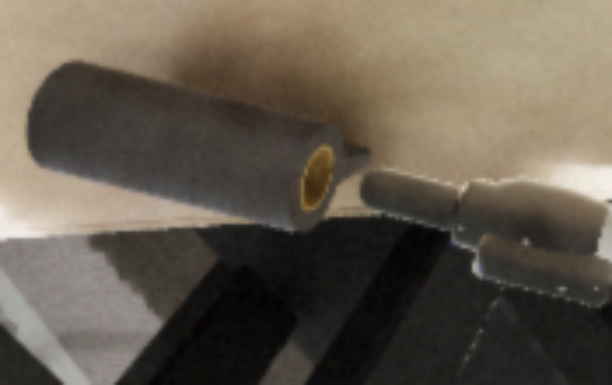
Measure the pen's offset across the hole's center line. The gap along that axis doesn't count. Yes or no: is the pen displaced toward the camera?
Yes
